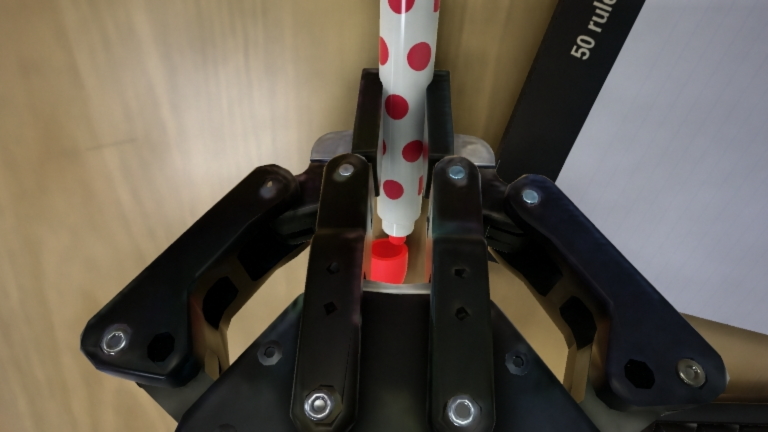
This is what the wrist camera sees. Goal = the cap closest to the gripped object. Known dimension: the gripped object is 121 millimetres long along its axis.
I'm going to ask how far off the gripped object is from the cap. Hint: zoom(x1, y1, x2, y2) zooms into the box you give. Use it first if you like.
zoom(270, 140, 450, 320)
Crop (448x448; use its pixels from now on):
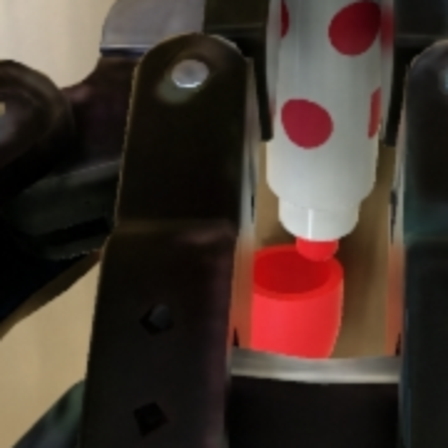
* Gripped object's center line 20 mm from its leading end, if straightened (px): (319, 141)
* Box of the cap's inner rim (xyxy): [249, 250, 330, 293]
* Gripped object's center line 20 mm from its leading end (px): (321, 152)
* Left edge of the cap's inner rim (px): (249, 270)

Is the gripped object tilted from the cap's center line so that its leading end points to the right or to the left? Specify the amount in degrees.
1° left

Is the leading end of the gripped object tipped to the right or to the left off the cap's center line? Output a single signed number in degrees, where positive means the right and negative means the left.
-1
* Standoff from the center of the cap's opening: 0.26 cm
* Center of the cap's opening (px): (290, 271)

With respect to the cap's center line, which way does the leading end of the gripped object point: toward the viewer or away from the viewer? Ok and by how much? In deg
10° away

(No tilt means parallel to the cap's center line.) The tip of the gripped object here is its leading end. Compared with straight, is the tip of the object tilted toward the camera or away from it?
The tip is tilted 10° away from the camera.
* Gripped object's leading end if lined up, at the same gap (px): (290, 258)
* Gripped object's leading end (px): (316, 251)
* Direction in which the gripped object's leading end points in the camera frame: [-0.02, 0.80, 0.61]
